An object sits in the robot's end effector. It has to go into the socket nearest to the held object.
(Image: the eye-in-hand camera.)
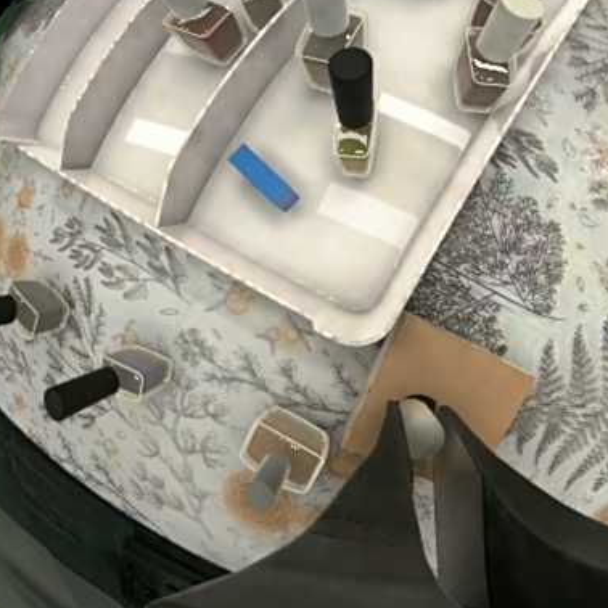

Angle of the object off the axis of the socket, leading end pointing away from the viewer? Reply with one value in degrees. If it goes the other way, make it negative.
8

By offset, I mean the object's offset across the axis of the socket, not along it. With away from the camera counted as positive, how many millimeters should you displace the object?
1.6 mm

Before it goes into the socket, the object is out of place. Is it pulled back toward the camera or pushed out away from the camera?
Pulled back

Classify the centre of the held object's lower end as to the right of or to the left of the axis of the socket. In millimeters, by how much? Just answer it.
2.1 mm left

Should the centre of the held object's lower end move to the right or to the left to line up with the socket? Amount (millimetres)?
2.1 mm right

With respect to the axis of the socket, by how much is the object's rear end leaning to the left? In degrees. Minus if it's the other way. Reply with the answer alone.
-3
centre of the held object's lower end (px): (411, 417)
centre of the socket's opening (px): (417, 418)
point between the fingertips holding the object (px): (418, 398)
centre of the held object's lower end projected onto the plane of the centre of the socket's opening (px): (410, 416)
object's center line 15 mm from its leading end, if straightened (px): (415, 433)
